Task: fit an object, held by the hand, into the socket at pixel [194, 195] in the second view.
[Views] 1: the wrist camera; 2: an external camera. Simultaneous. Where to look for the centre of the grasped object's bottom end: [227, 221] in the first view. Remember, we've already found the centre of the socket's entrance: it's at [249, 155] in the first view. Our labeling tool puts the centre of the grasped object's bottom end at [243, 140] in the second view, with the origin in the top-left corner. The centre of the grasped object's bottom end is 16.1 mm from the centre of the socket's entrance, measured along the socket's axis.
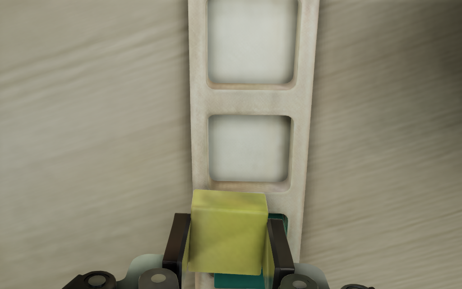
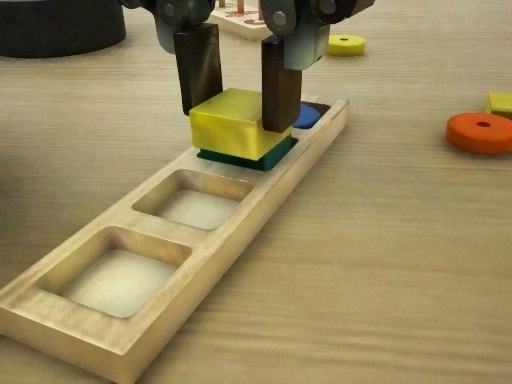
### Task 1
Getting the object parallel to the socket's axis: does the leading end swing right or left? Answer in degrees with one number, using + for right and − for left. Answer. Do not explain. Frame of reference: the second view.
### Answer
-1

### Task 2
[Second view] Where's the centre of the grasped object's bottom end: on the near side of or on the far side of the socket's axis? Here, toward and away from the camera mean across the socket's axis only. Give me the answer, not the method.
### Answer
Far side

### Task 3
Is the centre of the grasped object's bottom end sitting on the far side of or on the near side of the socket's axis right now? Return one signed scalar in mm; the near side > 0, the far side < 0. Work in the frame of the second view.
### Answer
-17.3

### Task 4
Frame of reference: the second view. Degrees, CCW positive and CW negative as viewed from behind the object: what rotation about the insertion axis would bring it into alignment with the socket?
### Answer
4°

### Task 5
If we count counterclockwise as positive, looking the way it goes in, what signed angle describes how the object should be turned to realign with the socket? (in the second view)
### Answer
4°

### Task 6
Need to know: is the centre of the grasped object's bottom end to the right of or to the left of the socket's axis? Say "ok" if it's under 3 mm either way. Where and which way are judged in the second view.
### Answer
Right

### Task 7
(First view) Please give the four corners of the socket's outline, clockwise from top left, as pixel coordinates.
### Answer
[206, 114], [295, 115], [290, 192], [207, 191]

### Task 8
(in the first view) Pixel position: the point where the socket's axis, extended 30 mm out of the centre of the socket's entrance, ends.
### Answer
[251, 184]

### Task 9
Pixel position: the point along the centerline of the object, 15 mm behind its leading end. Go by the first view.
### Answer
[227, 240]

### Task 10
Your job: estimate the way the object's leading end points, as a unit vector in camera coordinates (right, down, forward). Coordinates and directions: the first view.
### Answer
[-0.01, -0.38, 0.93]

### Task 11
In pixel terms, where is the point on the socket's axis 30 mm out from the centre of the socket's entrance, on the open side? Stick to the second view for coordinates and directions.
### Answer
[188, 128]

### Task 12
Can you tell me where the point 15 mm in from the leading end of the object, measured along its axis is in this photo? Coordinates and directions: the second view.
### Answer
[241, 107]

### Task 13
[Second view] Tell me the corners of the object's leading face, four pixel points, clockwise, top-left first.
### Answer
[191, 147], [231, 121], [293, 132], [257, 162]

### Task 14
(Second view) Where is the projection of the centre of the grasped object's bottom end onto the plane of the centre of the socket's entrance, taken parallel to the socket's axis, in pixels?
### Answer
[244, 172]

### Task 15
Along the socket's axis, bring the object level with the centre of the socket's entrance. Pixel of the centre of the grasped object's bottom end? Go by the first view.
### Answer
[227, 204]
